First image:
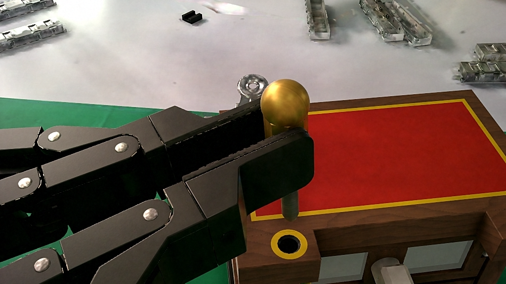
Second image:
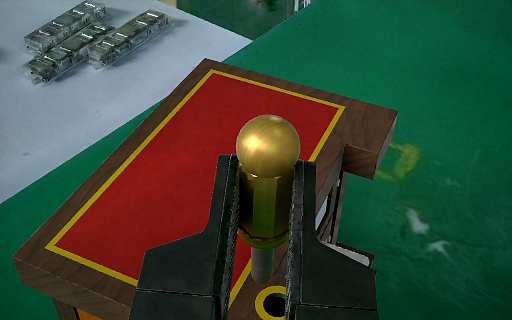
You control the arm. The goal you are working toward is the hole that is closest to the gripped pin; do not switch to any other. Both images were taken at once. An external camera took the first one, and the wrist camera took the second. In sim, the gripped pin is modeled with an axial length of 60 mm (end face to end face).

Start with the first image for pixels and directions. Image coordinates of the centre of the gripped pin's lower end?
(290, 217)
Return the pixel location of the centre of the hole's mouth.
(289, 243)
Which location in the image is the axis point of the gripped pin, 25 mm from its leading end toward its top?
(288, 170)
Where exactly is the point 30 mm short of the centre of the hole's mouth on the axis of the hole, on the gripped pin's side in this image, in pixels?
(292, 186)
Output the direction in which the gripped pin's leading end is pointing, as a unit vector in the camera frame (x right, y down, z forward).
[0.08, 0.71, 0.70]
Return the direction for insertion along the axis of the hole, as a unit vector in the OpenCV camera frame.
[0.01, 0.74, 0.67]
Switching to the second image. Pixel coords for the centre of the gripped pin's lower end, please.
(261, 278)
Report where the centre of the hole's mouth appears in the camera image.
(277, 304)
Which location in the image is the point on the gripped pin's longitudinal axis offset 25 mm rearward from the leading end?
(264, 224)
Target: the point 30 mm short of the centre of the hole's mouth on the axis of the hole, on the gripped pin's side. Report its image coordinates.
(282, 235)
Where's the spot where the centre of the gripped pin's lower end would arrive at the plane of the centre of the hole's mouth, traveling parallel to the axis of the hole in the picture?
(260, 293)
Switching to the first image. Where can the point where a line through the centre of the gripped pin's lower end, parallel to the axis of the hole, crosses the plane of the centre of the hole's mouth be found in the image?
(289, 230)
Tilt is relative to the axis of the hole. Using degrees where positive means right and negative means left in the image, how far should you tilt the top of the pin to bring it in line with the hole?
4°
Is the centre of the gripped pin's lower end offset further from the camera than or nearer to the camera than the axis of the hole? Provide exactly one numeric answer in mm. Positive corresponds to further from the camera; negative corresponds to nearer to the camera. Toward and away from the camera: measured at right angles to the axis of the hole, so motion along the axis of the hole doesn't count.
6.0
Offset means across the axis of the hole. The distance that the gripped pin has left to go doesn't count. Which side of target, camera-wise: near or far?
Far.
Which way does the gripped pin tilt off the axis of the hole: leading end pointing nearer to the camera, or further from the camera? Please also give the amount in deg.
3 degrees further
